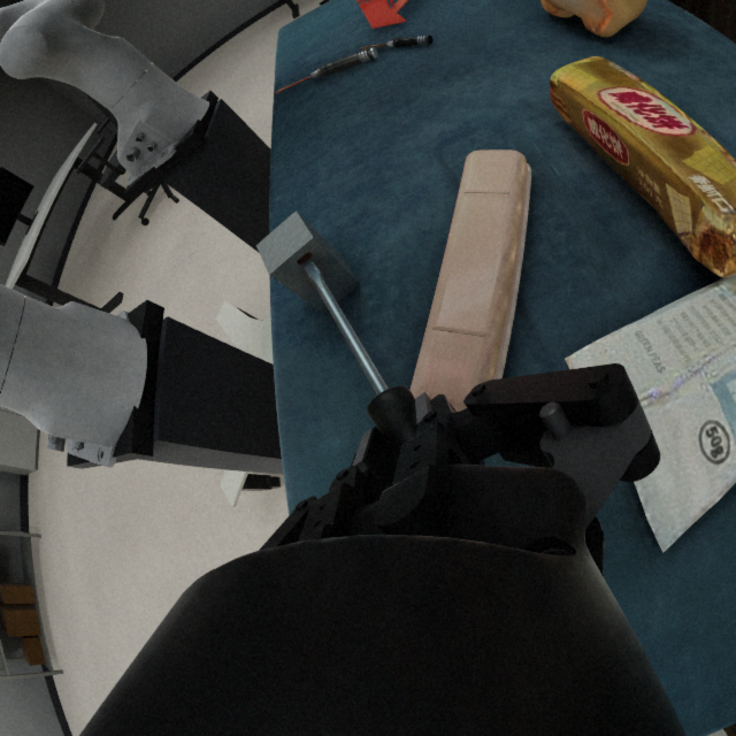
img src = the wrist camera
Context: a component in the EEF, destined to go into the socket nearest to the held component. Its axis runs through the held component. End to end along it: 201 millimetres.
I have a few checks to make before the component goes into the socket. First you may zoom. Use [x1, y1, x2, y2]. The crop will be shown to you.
[250, 190, 370, 310]
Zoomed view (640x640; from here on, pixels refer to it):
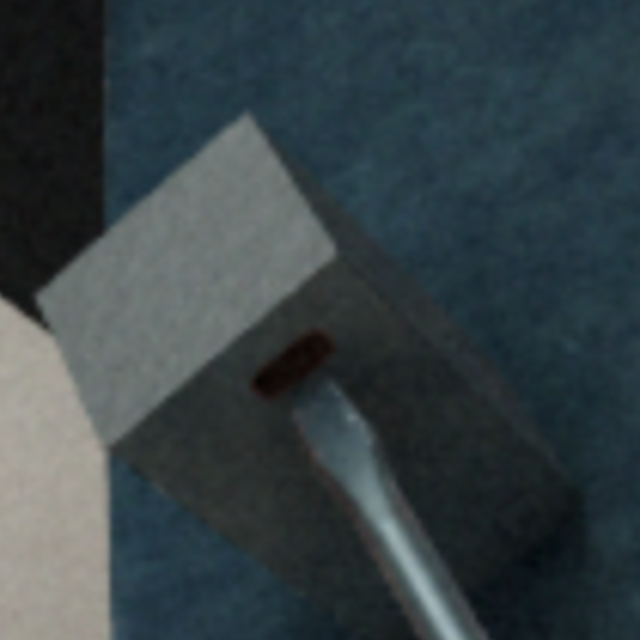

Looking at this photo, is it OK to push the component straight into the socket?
No. Move the component 2.5 mm toward the viewer. Then guide it straight in.

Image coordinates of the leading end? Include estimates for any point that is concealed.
[309, 392]

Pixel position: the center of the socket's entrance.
[292, 365]

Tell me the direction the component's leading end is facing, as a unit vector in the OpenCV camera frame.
[-0.45, -0.76, 0.47]

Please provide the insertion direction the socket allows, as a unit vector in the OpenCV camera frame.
[-0.44, -0.77, 0.46]

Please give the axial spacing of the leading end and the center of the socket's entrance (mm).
2.8

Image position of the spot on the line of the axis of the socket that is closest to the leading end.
[300, 379]

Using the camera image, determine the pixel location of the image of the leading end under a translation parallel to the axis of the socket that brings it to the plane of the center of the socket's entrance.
[301, 377]

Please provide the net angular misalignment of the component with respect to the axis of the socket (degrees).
1.0
